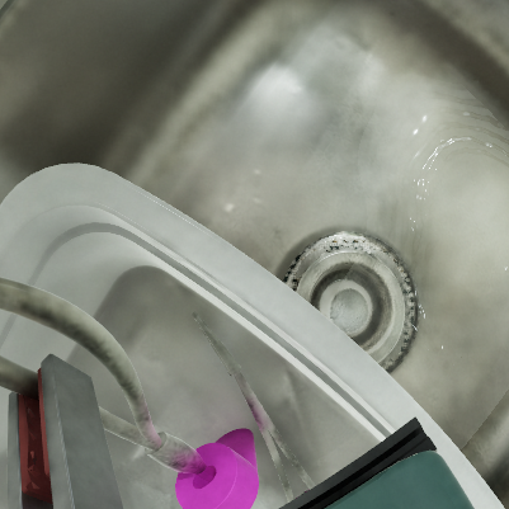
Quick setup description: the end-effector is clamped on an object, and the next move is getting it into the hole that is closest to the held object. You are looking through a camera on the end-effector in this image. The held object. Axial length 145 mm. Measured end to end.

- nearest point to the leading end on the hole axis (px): [202, 476]

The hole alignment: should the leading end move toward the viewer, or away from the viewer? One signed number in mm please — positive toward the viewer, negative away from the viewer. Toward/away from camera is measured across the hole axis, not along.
4.1

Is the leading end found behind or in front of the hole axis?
behind

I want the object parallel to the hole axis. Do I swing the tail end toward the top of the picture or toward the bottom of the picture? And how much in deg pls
up, 1°

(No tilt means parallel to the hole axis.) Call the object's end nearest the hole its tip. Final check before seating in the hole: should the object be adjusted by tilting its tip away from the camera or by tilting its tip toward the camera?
It should be adjusted by tilting its tip 6° toward the camera.

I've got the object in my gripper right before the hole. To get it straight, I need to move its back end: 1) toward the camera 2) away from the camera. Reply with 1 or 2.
2
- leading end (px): [200, 468]
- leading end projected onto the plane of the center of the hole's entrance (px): [201, 469]
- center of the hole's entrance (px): [204, 477]
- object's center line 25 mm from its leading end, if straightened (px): [165, 448]
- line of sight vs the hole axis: 43°
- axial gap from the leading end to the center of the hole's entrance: 1.1 mm
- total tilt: 6°
